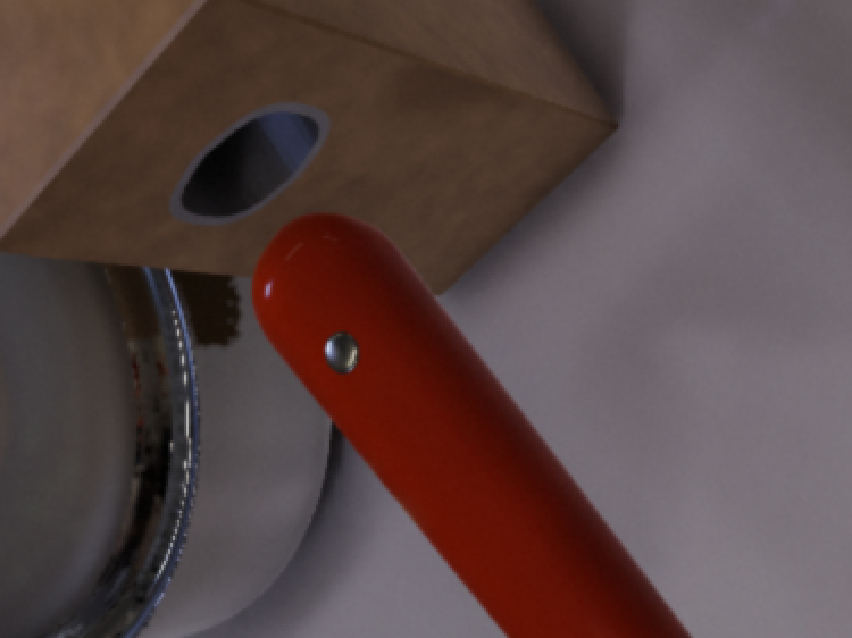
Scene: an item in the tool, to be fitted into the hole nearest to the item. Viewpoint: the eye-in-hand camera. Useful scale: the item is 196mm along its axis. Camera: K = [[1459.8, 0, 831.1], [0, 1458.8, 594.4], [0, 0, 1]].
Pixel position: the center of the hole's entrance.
x=250, y=165
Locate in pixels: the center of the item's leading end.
x=286, y=235
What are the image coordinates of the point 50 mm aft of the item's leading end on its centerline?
x=548, y=567
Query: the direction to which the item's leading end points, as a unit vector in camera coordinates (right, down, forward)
[-0.63, -0.77, 0.13]
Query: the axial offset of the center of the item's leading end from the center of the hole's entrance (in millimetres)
14 mm
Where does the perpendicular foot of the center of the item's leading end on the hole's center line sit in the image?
x=311, y=260
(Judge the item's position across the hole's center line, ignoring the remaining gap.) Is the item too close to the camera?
Yes.
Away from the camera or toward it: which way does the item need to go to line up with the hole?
away
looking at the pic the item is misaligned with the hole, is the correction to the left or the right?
to the right
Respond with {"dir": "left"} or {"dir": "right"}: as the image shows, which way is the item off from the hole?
{"dir": "left"}
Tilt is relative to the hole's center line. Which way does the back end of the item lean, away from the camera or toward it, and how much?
Toward the camera, 3.2 degrees.
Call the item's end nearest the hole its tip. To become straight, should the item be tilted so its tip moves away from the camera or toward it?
It should be tilted so its tip moves toward the camera.
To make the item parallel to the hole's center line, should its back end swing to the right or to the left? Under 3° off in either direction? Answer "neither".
left
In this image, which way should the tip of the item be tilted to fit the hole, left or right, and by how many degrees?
Right, 5.0 degrees
